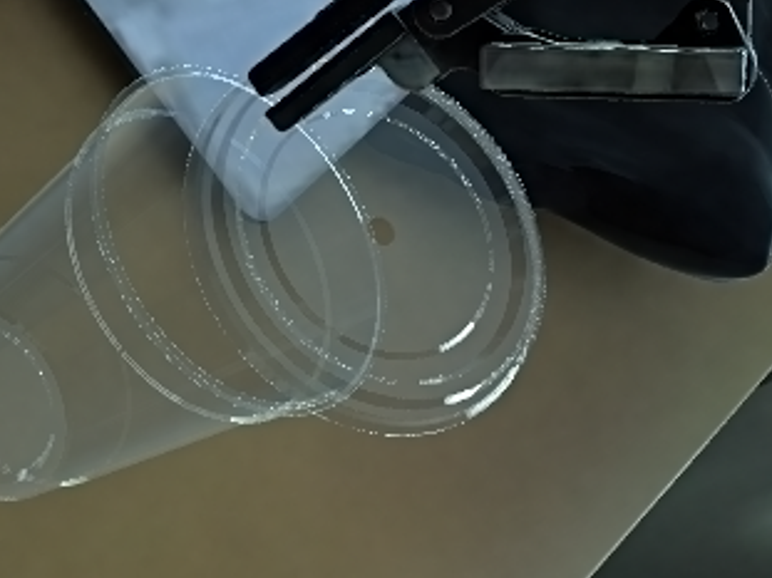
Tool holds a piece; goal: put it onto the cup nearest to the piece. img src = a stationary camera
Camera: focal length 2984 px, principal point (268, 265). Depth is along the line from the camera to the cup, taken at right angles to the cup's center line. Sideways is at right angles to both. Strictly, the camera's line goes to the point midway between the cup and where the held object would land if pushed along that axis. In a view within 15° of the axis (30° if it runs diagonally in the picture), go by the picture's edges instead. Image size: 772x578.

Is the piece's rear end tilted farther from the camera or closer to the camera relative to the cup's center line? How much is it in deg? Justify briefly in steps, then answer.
If it were straight, the piece would be seen about 51° from end-on
It's seen about 38° from end-on
Its rear end leans 51 - 38 = 13° closer to the camera, so its leading end points farther from the camera
Answer: closer, 13°
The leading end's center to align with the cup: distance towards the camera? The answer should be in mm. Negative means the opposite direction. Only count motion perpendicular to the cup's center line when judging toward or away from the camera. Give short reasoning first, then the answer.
Leading end at (364, 243), cup at (245, 236)
Gap along the axis ≈ 25.5 mm
Pushed straight on, it lands at (293, 285)
Its miss has a component of 15.6 px farther from the camera
Scale that way ≈ 2.74 px/mm
Offset = 15.6 / 2.74 = 5.7 mm
Answer: 5.7
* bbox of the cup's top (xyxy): [93, 65, 386, 414]
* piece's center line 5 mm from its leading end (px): (375, 235)
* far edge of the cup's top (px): (348, 175)
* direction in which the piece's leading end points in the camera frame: [-0.47, 0.37, 0.80]
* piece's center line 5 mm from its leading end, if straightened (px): (378, 235)
